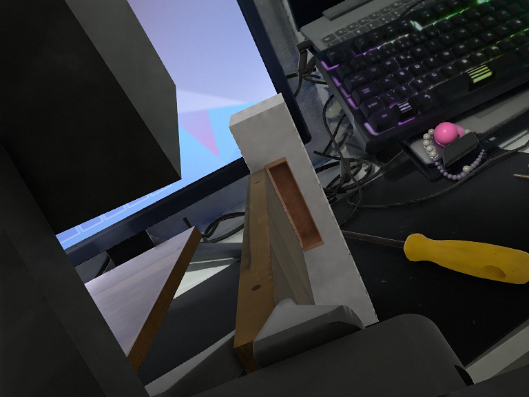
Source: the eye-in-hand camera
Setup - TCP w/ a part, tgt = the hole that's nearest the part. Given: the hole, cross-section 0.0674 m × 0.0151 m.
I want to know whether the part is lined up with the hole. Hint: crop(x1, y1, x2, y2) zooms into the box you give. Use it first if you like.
crop(100, 97, 400, 397)
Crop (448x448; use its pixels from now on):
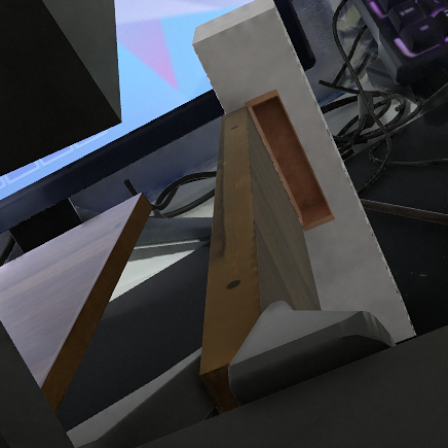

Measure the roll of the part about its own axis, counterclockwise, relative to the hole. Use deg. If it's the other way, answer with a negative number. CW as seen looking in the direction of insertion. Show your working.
Across its leading end, its midline runs from [249, 179] to [275, 168]
Matched to the hole, that would run from [249, 179] to [275, 168]
So it's rolled about 0°
Answer: 0

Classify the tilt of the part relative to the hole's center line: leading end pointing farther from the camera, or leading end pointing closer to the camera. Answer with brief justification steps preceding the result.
Leading end at [262, 173]
50 mm back along its center line: [266, 211]
If it were straight, that would be at [267, 223]
The difference has a component of 11.0 px closer to the camera
At about 2.24 px/mm, that's 11.0 / 2.24 = 4.9 mm
Its rear end leans asin(4.9 / 50) = 6° that way, so its leading end points farther from the camera
Answer: Farther

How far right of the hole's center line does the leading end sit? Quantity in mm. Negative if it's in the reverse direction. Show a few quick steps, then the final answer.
Leading end at [262, 173], hole at [290, 162]
Gap along the axis ≈ 9.8 mm
Pushed straight in, it lands at [261, 165]
Its miss has a component of 29.2 px left
Scale that way ≈ 2.1 px/mm
Offset = 29.2 / 2.1 = 13.9 mm
Answer: -13.9
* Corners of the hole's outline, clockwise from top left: [247, 108], [277, 95], [331, 214], [303, 226]
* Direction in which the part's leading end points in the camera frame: [-0.01, -0.28, 0.96]
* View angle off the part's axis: 18°
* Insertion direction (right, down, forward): [-0.02, -0.37, 0.93]
